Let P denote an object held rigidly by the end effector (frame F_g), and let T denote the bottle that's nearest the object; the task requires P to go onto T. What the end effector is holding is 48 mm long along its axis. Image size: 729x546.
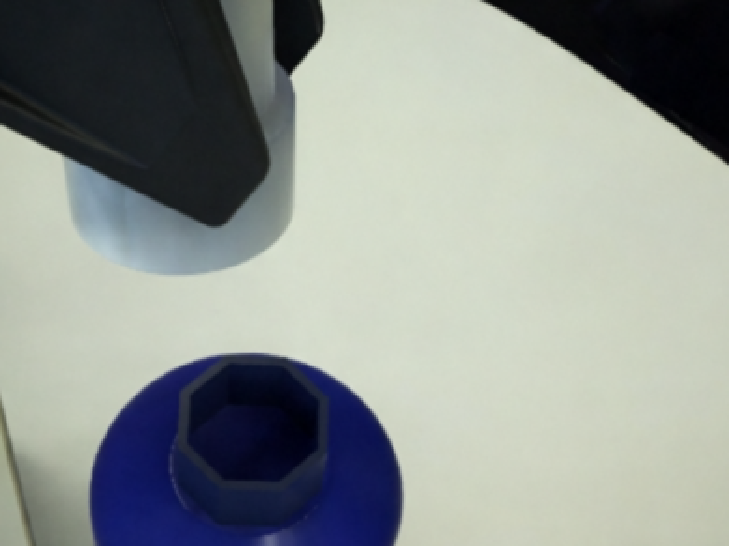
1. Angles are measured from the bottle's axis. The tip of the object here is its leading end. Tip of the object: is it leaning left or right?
Right.
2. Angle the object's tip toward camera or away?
away
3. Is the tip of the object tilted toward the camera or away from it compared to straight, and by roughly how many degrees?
Toward the camera, 16°
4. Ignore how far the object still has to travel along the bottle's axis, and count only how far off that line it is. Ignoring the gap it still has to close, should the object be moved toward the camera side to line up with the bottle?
Yes
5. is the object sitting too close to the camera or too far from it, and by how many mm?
too far from the camera, 12.7 mm
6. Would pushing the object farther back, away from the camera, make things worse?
Yes
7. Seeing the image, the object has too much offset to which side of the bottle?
The left
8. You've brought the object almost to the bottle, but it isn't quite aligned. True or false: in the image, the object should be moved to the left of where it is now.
False
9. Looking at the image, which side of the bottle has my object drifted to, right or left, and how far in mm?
Left, 10.5 mm
